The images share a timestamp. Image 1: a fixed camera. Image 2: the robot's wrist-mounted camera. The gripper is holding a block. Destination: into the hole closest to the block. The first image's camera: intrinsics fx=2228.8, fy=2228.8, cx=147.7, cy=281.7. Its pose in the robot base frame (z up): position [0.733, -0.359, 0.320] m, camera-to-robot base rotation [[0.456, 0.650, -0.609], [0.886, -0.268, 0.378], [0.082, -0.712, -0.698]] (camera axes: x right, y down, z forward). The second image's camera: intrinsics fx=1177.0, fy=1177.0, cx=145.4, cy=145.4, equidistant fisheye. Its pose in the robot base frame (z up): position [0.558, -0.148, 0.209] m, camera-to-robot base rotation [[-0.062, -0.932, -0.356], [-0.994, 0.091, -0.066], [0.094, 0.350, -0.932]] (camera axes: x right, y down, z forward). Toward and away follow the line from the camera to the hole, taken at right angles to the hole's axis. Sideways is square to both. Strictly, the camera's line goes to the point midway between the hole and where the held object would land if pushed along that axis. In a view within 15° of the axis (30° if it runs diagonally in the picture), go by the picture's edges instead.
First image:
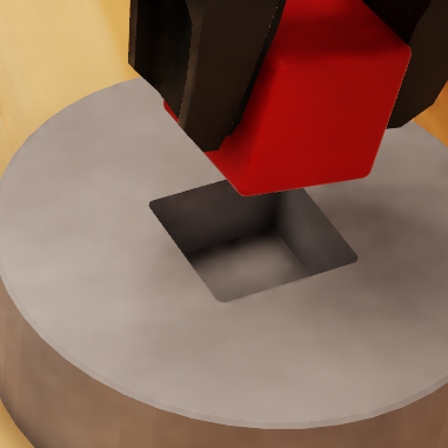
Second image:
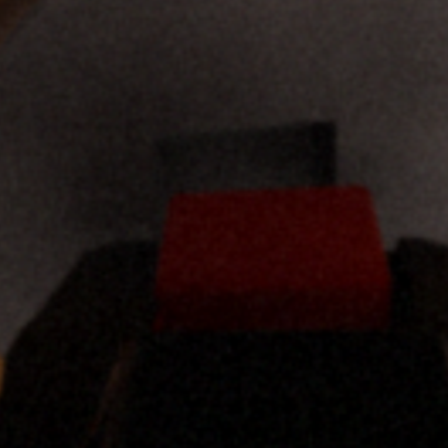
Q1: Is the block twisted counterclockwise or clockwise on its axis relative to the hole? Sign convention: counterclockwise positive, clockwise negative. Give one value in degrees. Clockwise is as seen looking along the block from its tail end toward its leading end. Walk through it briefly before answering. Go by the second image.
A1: Across its leading end, its midline runs from (176, 276) to (370, 267)
Matched to the hole, that would run from (176, 273) to (370, 270)
So it's rolled about 2° counterclockwise
Answer: 2
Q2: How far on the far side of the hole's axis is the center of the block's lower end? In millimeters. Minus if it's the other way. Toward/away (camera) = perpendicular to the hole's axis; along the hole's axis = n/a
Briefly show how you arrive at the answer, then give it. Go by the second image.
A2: The second image: leading end at (273, 272), hole at (247, 212)
The first image: leading end at (264, 144), hole at (252, 231)
Let g be the gap along the axis, d the offset away from the second image's camera, and s the offset to the right in the second image
s ≈ 0.0 mm
In the second image it looks 9.9 mm out along the axis: 0.44 g + 0.9 d = 9.9
In the first image it looks 16.2 mm out along the axis: 0.74 g + 0.39 d - 0.55 s = 16.2
Solving: g = 21.7 mm, d = 0.4 mm
Answer: 0.4
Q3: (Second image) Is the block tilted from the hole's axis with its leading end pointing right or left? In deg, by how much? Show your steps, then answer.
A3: Leading end at (273, 272)
10 mm back along its center line: (273, 307)
If it were straight, that would be at (286, 303)
The difference has a component of 13.1 px left
At about 6.94 px/mm, that's 13.1 / 6.94 = 1.9 mm
Its tail end leans asin(1.9 / 10) = 11° that way, so its leading end points right
Answer: right, 11°
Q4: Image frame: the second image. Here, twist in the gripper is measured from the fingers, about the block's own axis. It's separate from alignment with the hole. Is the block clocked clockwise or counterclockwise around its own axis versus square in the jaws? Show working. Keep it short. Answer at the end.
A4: Across its leading end, its midline runs from (176, 276) to (370, 267)
Square in the fingers, that would run from (176, 272) to (370, 271)
So it's rolled about 3° counterclockwise
Answer: counterclockwise
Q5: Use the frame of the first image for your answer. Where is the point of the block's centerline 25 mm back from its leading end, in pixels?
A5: (300, 30)
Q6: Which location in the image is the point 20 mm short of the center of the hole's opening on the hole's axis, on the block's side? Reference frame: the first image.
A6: (265, 152)
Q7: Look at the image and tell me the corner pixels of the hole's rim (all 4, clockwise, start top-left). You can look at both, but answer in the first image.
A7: (145, 202), (283, 162), (361, 260), (219, 304)
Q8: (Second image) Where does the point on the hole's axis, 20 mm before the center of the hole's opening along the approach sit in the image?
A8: (269, 265)
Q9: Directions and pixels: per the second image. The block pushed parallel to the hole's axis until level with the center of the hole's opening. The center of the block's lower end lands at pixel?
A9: (248, 214)
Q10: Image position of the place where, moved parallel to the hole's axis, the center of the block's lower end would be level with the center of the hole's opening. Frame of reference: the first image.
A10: (250, 230)
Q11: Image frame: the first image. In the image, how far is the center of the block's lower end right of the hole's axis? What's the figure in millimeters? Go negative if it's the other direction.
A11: -0.4
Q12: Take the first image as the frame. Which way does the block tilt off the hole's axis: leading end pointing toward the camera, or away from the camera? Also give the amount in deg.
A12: toward, 8°
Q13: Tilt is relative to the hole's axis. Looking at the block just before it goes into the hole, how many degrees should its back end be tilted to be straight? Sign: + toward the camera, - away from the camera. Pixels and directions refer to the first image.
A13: +8°
